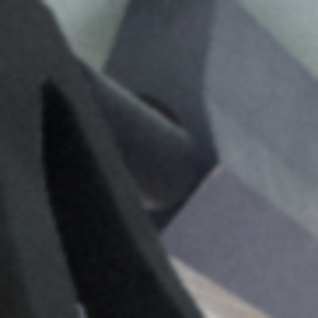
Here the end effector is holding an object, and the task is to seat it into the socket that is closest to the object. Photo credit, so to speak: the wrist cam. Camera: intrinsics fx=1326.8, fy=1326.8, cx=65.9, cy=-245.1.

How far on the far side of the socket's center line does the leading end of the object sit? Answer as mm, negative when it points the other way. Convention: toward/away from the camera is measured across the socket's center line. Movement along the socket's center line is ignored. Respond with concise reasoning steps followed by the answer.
Leading end at (160, 166), socket at (132, 149)
Gap along the axis ≈ 1.2 mm
Pushed straight in, it lands at (164, 169)
Its miss has a component of 38.1 px to the near side
Scale that way ≈ 6.21 px/mm
Offset = 38.1 / 6.21 = 6.1 mm
Answer: -6.1

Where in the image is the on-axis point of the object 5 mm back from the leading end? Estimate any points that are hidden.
(143, 155)

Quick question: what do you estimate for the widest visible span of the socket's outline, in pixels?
115 px

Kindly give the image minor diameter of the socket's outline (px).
94 px

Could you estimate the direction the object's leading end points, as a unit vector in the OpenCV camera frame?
[0.51, 0.51, 0.69]

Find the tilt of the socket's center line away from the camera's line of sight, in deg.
34°

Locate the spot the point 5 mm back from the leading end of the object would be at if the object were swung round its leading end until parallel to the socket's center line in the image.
(143, 154)

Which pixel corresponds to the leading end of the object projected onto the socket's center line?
(128, 146)
